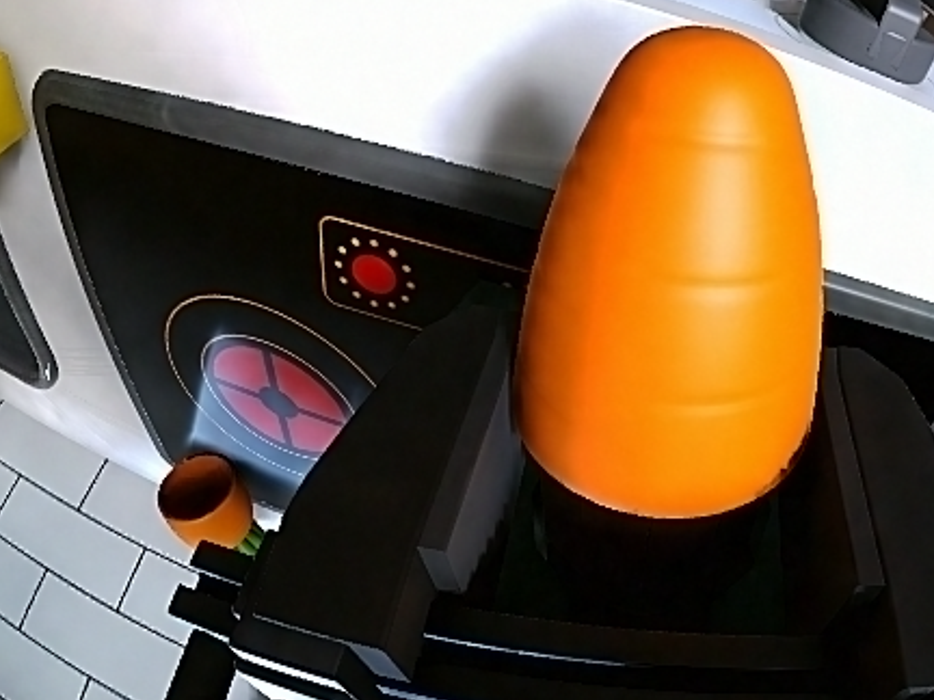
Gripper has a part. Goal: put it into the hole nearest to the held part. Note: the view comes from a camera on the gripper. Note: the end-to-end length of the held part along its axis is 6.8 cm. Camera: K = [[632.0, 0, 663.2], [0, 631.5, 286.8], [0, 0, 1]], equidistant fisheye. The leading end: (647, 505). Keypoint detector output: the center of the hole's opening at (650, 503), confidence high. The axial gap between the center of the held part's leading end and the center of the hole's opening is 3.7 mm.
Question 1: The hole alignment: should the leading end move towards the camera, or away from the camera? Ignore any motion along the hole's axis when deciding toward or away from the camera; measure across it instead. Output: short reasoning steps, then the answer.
Leading end at (647, 505), hole at (650, 503)
Gap along the axis ≈ 3.7 mm
Pushed straight in, it lands at (647, 517)
Its miss has a component of 13.5 px towards the camera
Scale that way ≈ 5.44 px/mm
Offset = 13.5 / 5.44 = 2.5 mm
Answer: Away
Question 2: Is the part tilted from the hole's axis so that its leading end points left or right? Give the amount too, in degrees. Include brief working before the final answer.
Leading end at (647, 505)
50 mm back along its center line: (689, 197)
If it were straight, that would be at (653, 225)
The difference has a component of 36.8 px right
At about 10.2 px/mm, that's 36.8 / 10.2 = 3.6 mm
Its rear end leans asin(3.6 / 50) = 4° that way, so its leading end points left
Answer: Left, 4°
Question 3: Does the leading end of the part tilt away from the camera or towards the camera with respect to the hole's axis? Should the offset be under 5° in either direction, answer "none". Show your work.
If it were straight, the part would be seen about 31° from end-on
It's seen about 38° from end-on
Its rear end leans 38 - 31 = 7° away from the camera, so its leading end points towards the camera
Answer: Towards
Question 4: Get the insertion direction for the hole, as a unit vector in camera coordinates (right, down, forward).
[-0.03, 0.77, 0.64]
